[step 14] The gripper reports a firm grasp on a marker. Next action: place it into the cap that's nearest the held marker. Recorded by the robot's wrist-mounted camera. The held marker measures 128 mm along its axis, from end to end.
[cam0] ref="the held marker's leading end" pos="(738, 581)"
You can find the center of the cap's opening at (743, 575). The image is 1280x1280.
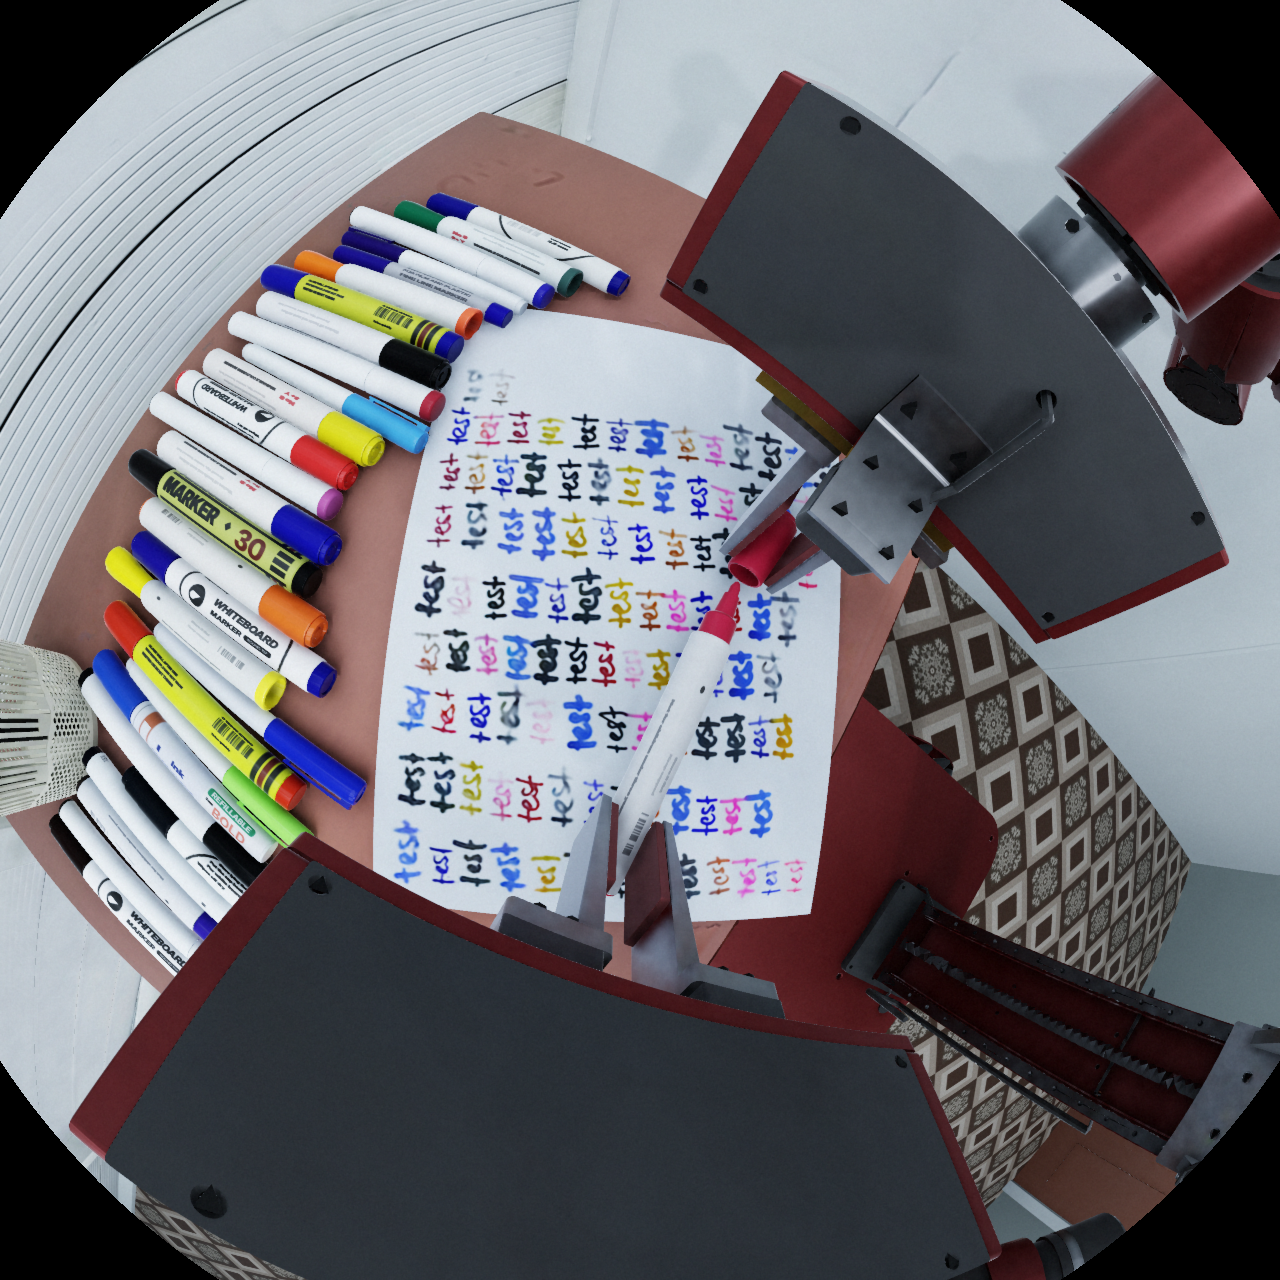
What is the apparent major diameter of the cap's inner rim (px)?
34 px
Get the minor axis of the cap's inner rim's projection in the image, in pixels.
14 px
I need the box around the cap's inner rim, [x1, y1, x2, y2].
[729, 563, 758, 586]
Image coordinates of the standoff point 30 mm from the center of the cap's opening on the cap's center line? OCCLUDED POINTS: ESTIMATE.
(703, 633)
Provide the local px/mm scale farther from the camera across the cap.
1.0
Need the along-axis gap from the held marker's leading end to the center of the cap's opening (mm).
5.7 mm
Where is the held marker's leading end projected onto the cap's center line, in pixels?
(736, 585)
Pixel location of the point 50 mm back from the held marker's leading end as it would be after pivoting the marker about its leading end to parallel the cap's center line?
(665, 683)
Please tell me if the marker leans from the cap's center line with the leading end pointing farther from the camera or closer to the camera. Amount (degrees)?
Farther, 1°
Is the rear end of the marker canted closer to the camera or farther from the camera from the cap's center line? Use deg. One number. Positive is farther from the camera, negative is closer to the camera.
-1
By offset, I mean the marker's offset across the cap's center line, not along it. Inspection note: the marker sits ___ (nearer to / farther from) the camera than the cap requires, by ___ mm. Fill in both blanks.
Nearer to, 4.8 mm
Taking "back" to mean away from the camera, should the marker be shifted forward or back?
back
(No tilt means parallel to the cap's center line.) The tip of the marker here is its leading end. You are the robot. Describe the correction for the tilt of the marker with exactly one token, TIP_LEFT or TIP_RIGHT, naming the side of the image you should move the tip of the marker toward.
TIP_RIGHT
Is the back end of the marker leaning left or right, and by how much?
Right, 11°
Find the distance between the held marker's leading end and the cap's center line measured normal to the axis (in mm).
4.9 mm
